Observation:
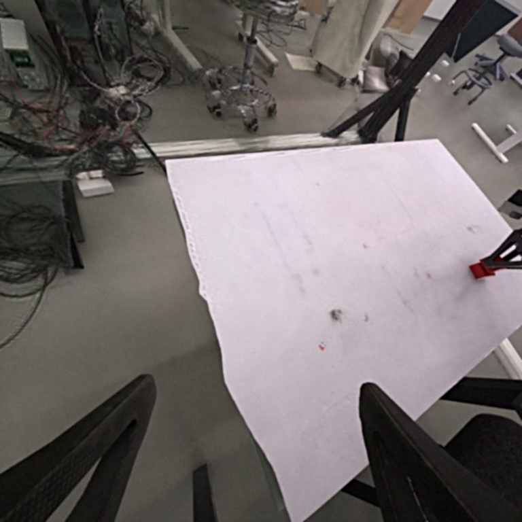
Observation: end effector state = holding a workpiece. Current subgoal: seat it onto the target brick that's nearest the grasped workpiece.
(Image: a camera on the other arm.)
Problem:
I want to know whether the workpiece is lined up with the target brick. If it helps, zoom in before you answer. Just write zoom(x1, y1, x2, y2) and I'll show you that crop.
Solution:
zoom(422, 220, 522, 320)
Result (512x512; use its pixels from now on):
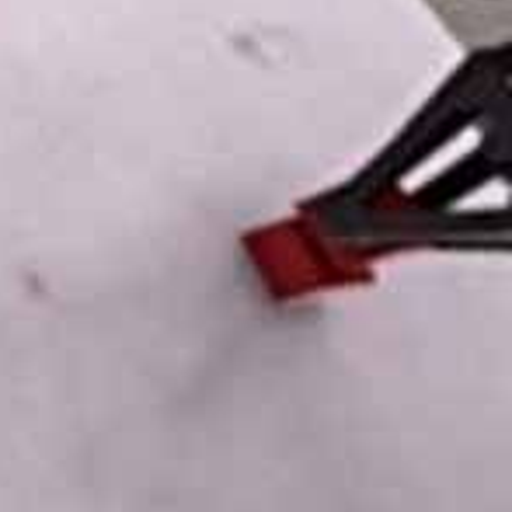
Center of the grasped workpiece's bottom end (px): [338, 235]
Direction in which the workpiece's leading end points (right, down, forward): [-0.27, 0.47, 0.84]
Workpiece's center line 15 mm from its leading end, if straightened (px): [383, 220]
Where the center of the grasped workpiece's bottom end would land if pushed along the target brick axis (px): [324, 239]
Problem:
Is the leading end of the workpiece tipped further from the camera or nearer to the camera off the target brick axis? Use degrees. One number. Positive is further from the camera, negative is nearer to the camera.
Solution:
-1
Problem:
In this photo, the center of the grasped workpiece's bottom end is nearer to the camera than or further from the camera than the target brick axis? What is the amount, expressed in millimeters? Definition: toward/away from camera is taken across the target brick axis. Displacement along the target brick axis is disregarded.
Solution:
Can't tell exactly from this view: somewhere between 9.0 mm nearer and 1.0 mm further. A closer look or another angle would help.
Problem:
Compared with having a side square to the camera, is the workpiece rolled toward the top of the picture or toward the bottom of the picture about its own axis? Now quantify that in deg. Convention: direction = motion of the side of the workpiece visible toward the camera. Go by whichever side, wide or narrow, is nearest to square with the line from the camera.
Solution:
Up, 7°
